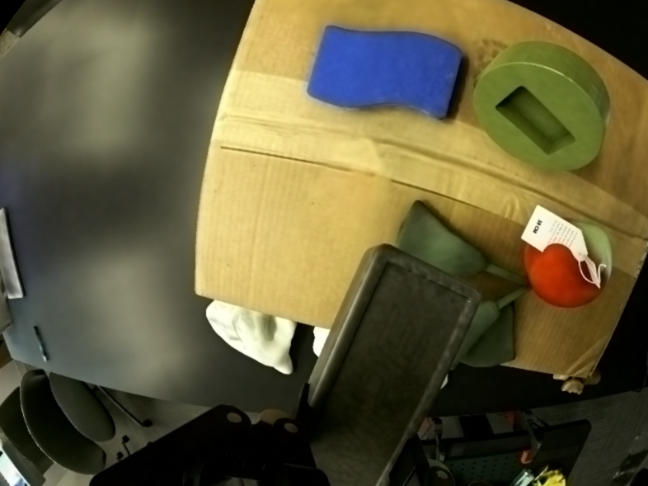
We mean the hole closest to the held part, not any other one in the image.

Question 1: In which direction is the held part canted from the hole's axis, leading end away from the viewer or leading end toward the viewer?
Toward
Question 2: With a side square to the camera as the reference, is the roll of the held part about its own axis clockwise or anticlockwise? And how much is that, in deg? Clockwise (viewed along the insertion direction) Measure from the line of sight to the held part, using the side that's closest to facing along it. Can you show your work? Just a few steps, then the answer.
Across its leading end, its midline runs from (377, 242) to (469, 287)
Square to the camera, that would run from (376, 244) to (474, 287)
So it's rolled about 17° clockwise
Final answer: Clockwise, 17 degrees
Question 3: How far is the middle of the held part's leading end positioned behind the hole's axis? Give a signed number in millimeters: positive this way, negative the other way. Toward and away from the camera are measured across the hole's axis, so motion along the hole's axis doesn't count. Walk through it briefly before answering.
Leading end at (425, 265), hole at (536, 122)
Gap along the axis ≈ 127.9 mm
Pushed straight in, it lands at (524, 92)
Its miss has a component of 20.6 px toward the viewer
Scale that way ≈ 1.1 px/mm
Offset = 20.6 / 1.1 = 18.7 mm
Final answer: -18.7
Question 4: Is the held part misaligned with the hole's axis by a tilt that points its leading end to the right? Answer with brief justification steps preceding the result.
Leading end at (425, 265)
50 mm back along its center line: (379, 370)
If it were straight, that would be at (365, 365)
The difference has a component of 13.7 px to the right
At about 2.32 px/mm, that's 13.7 / 2.32 = 5.9 mm
Its back end leans asin(5.9 / 50) = 7° that way, so its leading end points to the left
Final answer: No
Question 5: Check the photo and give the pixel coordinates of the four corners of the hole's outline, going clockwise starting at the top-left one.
(493, 107), (521, 84), (579, 140), (547, 155)
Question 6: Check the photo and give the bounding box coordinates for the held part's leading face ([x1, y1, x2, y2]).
[371, 240, 485, 290]
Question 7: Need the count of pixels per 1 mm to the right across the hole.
1.5
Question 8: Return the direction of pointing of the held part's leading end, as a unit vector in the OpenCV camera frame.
[0.40, -0.92, 0.02]
